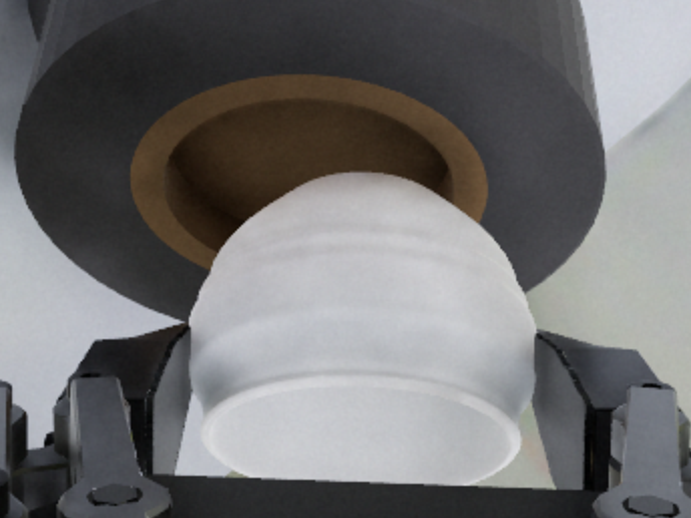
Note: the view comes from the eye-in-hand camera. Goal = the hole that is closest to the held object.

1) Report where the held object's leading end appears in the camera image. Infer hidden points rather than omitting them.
[363, 213]
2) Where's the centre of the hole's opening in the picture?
[308, 194]
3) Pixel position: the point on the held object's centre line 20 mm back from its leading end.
[361, 310]
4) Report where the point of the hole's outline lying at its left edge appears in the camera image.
[163, 188]
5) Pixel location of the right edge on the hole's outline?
[453, 199]
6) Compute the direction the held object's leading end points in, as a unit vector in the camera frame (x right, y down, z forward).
[0.04, -0.79, 0.62]
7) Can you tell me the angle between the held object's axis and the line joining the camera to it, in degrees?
60°
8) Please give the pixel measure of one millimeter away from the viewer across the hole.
3.1
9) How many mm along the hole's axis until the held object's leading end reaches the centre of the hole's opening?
4.6 mm
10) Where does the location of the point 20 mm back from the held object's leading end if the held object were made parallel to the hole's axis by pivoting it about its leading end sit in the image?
[362, 304]
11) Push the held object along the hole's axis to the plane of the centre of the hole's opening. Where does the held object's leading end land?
[363, 194]
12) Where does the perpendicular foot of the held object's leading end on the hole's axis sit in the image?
[307, 213]
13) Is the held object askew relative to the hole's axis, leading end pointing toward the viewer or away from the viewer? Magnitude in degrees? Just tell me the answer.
Toward, 6°
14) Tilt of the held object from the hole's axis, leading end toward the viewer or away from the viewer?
Toward
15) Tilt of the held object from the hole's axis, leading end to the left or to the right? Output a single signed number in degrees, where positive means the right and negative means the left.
0
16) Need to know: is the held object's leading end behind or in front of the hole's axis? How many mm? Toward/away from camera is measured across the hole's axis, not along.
In front, 0.6 mm
